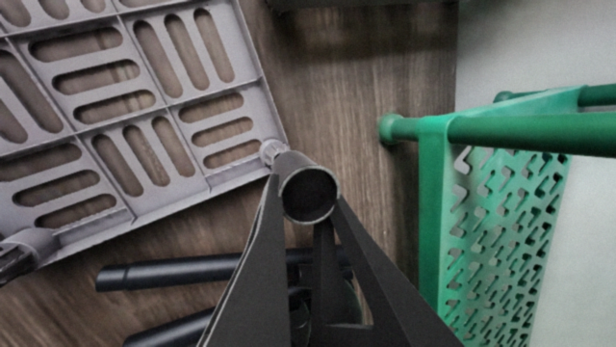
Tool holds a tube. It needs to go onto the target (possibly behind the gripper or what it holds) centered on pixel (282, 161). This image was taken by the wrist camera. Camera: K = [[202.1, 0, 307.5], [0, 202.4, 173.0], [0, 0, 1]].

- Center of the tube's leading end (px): [290, 168]
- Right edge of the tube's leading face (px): [308, 167]
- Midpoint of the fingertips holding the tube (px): [298, 183]
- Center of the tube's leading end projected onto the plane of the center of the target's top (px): [282, 161]
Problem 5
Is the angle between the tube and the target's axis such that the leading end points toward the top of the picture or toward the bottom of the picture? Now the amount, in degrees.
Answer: 6° up
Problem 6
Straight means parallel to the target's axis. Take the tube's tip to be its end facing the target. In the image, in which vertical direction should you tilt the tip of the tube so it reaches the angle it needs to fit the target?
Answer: Down
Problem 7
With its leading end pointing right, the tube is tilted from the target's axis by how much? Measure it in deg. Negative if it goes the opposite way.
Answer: 2
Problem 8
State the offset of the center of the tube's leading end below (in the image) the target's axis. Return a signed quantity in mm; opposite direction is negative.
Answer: 0
